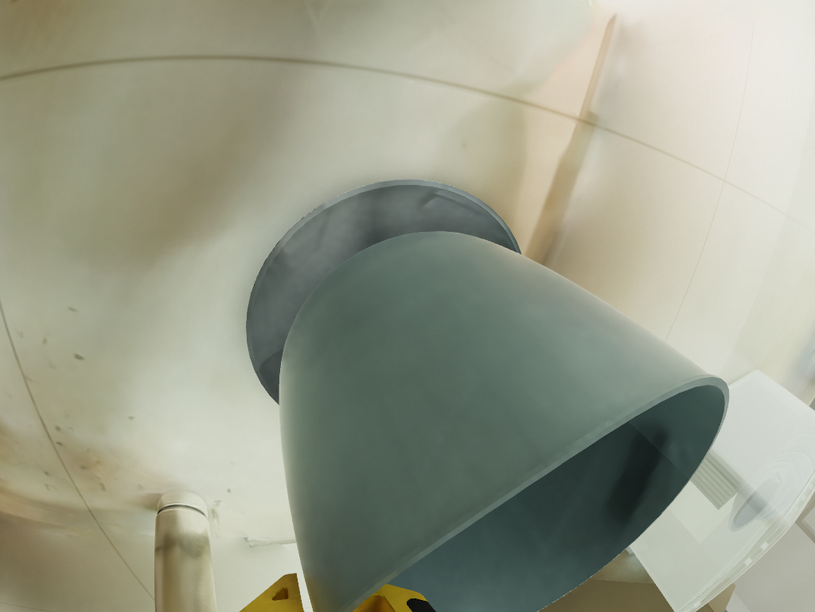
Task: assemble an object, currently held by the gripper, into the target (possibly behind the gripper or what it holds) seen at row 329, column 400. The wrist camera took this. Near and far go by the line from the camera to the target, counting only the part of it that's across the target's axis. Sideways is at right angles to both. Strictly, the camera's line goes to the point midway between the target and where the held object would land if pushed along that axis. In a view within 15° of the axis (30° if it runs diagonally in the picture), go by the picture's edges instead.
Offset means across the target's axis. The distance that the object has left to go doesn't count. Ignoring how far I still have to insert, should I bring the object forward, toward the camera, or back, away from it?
I should bring it forward.
